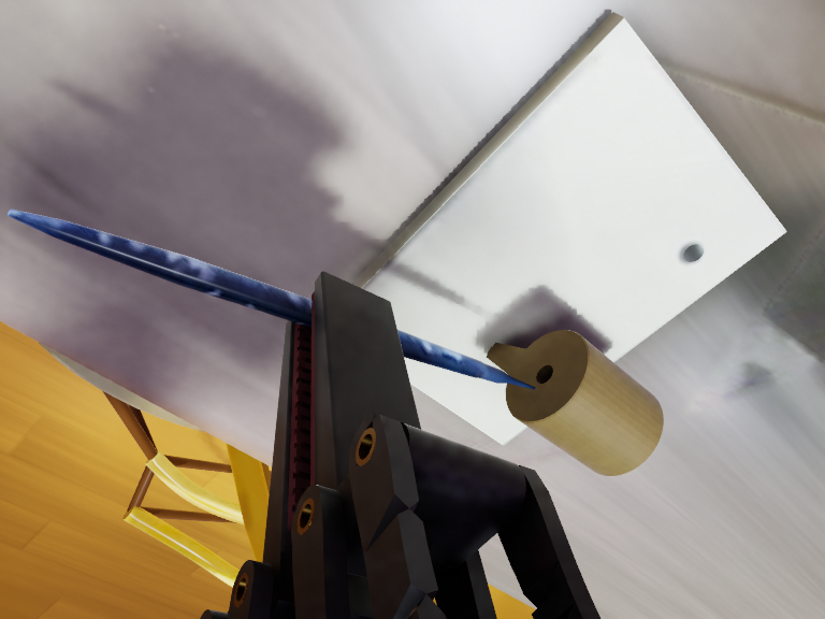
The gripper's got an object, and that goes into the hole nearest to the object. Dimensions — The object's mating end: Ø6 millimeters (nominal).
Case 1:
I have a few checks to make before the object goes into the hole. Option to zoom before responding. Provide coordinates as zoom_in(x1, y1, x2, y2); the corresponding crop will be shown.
zoom_in(460, 340, 570, 450)
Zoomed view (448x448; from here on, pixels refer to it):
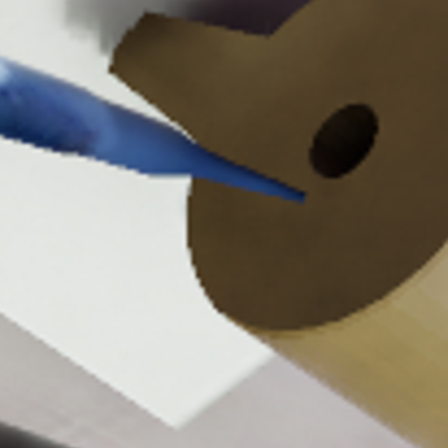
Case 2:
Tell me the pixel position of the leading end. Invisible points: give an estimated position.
[302, 197]
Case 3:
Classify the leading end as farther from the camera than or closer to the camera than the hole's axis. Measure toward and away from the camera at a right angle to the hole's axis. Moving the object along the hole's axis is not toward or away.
Closer
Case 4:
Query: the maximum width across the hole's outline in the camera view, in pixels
85 px
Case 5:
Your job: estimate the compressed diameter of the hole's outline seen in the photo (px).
54 px
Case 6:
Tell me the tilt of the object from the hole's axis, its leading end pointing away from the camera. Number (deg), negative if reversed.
7.1
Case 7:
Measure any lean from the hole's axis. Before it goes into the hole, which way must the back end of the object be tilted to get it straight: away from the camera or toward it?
The back end must be tilted 7.1° away from the camera.
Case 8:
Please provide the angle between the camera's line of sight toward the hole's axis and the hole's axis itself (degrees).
51.6°
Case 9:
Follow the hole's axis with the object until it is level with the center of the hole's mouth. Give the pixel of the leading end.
[319, 209]
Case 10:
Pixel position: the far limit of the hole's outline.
[321, 125]
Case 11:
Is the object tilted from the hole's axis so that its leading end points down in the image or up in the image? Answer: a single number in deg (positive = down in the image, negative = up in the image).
-12.8
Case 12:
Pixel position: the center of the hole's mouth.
[343, 140]
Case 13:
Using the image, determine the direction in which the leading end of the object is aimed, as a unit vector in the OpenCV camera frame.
[0.80, 0.30, 0.52]
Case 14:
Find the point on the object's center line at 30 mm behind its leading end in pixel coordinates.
[41, 110]
